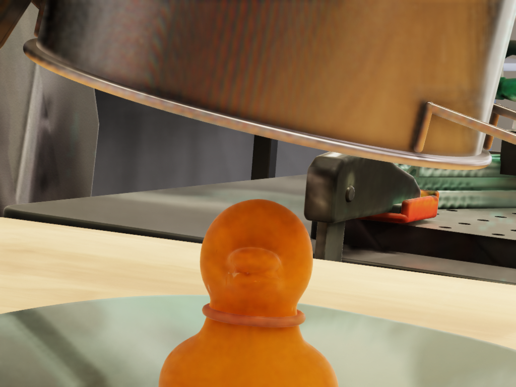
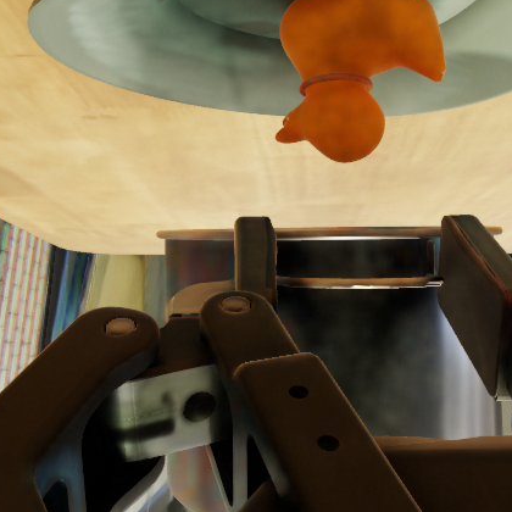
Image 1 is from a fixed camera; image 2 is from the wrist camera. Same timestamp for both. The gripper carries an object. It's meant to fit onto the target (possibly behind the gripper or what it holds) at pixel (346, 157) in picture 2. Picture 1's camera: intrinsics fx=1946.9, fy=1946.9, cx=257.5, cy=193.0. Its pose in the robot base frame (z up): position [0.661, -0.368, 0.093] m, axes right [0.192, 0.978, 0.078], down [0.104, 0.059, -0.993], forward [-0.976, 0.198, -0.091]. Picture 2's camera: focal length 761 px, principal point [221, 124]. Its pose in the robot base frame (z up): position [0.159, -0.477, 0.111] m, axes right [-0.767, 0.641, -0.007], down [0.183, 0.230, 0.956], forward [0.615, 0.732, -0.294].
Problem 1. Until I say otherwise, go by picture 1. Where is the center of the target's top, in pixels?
[260, 205]

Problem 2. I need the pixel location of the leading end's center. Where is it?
[256, 106]

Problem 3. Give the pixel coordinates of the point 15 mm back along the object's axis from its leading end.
[274, 34]

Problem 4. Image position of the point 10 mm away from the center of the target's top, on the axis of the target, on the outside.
[264, 156]

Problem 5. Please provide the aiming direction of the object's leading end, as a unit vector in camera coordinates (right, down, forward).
[-0.23, 0.96, 0.15]

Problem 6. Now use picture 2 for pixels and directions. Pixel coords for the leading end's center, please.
[324, 227]

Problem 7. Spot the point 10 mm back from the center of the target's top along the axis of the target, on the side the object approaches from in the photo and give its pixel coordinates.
[347, 191]

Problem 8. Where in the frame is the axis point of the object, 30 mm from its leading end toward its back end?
[327, 335]

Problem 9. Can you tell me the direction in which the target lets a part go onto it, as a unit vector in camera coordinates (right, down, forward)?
[0.01, -0.96, 0.29]

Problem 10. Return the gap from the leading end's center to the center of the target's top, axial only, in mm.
20.5 mm

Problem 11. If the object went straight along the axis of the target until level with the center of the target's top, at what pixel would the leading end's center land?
[322, 158]

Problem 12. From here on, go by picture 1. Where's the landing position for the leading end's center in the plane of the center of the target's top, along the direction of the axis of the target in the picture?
[248, 207]

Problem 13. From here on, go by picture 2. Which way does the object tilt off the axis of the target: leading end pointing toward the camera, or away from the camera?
Toward

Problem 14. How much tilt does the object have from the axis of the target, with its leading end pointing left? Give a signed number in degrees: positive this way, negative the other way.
0

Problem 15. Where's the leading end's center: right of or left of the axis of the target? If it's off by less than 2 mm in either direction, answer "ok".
Left

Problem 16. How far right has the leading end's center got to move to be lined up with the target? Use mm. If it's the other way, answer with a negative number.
7.0
